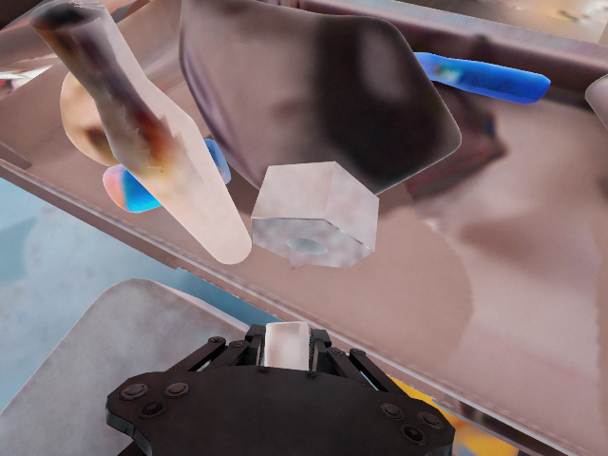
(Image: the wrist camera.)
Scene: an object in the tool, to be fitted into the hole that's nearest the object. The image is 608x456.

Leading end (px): [286, 322]
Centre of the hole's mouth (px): [306, 247]
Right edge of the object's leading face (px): [307, 321]
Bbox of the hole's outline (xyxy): [285, 237, 327, 255]
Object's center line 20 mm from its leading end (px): [286, 362]
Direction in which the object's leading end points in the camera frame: [-0.03, -0.94, 0.33]
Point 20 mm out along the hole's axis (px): [299, 280]
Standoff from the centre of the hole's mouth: 41.9 mm
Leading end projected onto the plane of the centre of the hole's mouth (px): [302, 254]
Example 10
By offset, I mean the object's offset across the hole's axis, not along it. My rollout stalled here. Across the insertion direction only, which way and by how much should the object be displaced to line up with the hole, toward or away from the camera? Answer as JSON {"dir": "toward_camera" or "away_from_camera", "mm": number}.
{"dir": "toward_camera", "mm": 14.4}
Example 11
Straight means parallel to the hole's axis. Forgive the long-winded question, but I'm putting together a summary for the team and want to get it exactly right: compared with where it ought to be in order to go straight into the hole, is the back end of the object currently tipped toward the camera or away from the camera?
Away
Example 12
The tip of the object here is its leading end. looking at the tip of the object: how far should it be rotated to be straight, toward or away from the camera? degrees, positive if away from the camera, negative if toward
+5.1°
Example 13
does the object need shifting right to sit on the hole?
yes
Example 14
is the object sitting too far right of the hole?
no
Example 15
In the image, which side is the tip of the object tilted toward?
Left
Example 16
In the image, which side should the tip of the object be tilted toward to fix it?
Right
